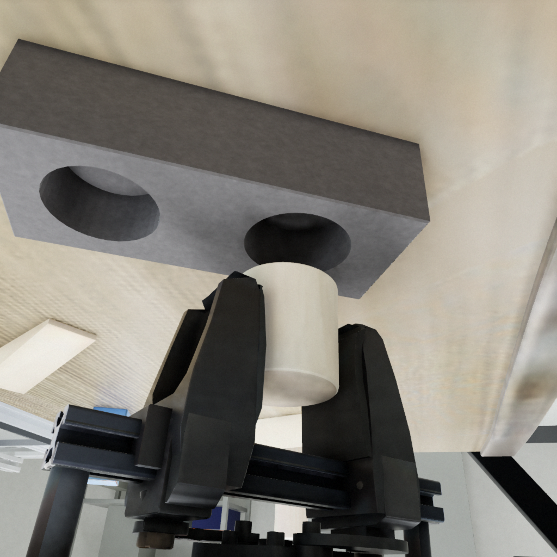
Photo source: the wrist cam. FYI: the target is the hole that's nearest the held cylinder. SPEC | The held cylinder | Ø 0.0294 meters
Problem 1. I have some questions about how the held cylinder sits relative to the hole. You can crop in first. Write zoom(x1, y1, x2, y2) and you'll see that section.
zoom(140, 140, 450, 450)
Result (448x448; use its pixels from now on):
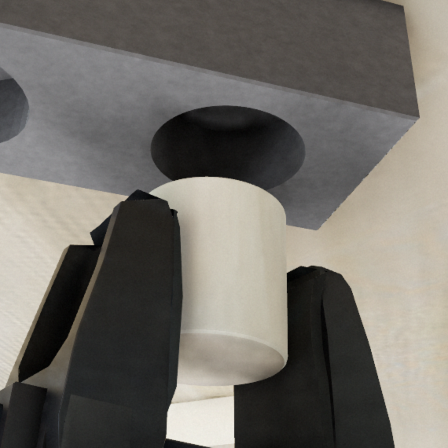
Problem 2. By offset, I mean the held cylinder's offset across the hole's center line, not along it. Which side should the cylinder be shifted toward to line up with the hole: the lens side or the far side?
the lens side
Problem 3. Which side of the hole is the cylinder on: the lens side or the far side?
the far side
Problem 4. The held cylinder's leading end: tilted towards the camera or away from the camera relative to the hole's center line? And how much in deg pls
0°
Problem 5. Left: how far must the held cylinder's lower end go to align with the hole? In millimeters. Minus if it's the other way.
-3
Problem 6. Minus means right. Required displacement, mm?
-3 mm
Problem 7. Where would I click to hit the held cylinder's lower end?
(211, 216)
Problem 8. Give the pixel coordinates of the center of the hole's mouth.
(227, 154)
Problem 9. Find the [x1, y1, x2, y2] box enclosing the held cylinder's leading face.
[138, 175, 285, 250]
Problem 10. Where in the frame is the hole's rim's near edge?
(230, 105)
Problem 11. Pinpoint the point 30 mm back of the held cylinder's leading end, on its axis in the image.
(204, 362)
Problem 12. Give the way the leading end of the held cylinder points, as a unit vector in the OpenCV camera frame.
[0.05, -0.85, 0.52]
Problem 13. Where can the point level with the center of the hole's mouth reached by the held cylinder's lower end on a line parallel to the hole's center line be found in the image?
(214, 158)
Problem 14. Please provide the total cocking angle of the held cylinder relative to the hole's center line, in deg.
1°
